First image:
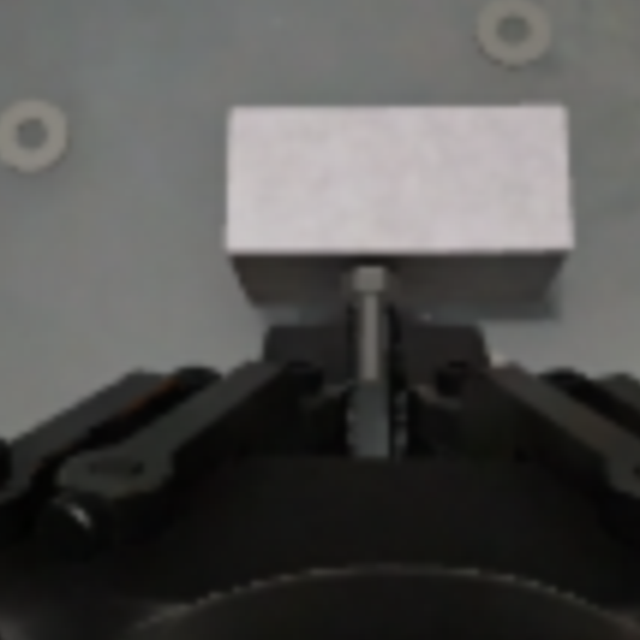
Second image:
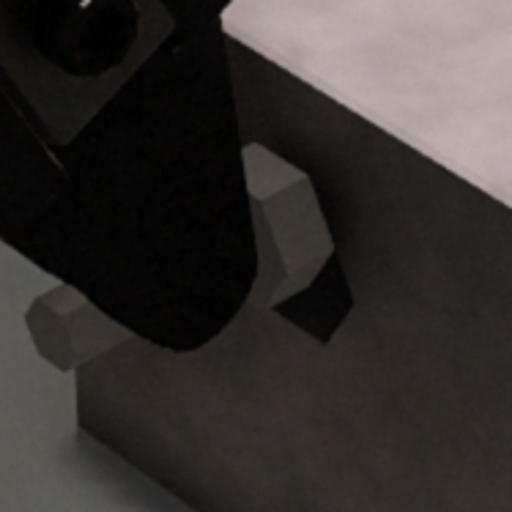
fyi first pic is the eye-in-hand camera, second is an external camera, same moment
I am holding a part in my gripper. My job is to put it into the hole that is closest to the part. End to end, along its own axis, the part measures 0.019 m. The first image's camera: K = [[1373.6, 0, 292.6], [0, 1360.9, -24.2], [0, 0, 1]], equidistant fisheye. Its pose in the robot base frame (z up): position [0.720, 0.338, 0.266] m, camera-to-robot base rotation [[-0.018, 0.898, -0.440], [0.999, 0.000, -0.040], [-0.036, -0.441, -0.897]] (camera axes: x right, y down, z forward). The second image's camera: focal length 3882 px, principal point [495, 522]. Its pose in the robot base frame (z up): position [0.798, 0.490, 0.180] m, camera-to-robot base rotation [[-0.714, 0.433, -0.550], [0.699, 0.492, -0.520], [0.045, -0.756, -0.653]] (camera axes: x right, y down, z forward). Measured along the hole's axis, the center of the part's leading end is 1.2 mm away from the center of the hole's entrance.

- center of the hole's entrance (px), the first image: [370, 273]
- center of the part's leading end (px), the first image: [370, 274]
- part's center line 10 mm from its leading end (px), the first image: [370, 329]
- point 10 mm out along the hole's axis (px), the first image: [370, 328]
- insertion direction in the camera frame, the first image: [0.02, -0.90, 0.44]
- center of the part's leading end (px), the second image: [282, 214]
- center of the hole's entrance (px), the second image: [296, 266]
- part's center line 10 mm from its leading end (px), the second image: [162, 277]
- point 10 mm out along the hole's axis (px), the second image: [179, 328]
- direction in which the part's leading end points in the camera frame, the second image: [0.72, -0.43, 0.55]
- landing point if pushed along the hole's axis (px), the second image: [296, 207]
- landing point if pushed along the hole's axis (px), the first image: [370, 267]
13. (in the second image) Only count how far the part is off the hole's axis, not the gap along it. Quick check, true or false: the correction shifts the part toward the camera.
False
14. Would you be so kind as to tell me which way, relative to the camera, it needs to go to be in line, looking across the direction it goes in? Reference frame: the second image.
Away from the camera
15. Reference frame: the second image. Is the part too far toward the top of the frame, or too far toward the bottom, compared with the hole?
Too far toward the top
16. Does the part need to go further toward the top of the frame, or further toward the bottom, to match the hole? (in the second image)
Further toward the bottom
